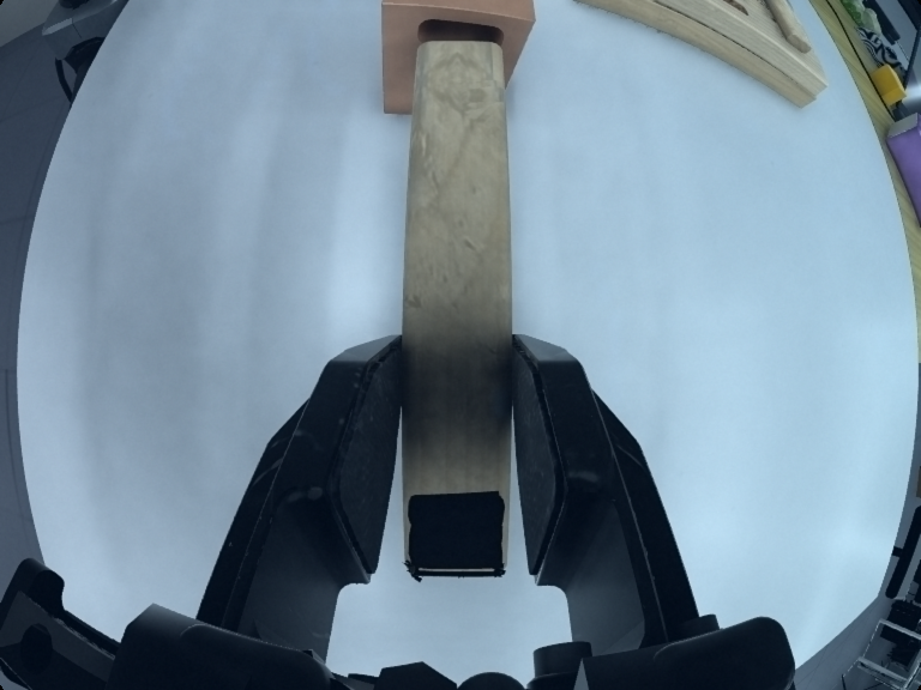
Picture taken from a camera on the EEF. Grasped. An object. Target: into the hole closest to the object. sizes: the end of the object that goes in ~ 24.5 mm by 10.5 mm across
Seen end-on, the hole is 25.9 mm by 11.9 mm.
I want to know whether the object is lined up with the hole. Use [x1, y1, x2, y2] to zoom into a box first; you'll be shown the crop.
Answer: [250, 0, 630, 380]
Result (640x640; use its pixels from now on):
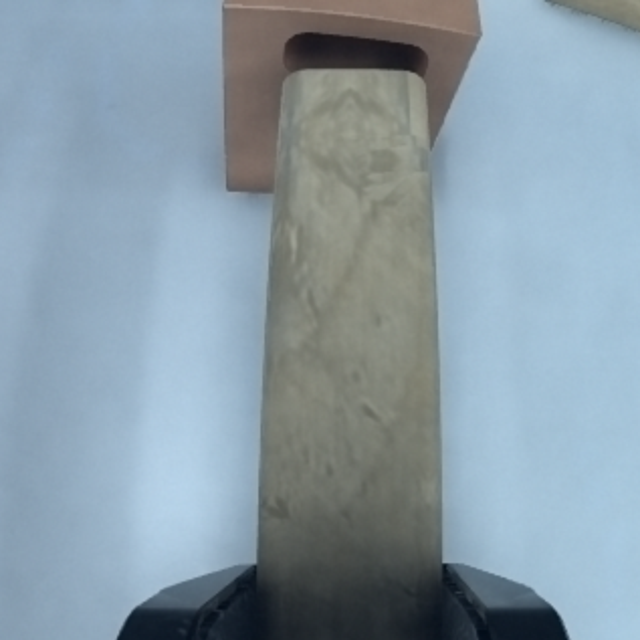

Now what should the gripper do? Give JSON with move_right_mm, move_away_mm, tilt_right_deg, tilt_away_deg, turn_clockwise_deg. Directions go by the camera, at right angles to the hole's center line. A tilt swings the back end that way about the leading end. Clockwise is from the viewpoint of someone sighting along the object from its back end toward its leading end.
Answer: {"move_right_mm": 0.1, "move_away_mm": 0.2, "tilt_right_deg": -1, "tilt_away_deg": 0, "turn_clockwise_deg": 8}

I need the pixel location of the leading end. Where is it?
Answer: (354, 86)

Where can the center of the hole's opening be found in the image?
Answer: (355, 60)

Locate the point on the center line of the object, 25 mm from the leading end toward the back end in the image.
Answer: (352, 192)

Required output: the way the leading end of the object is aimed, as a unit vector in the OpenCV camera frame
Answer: [0.01, -1.00, 0.05]

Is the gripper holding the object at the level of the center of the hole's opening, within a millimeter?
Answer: no

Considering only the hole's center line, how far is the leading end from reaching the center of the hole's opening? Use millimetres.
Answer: 7.7 mm

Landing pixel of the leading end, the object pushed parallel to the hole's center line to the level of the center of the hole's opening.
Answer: (355, 59)
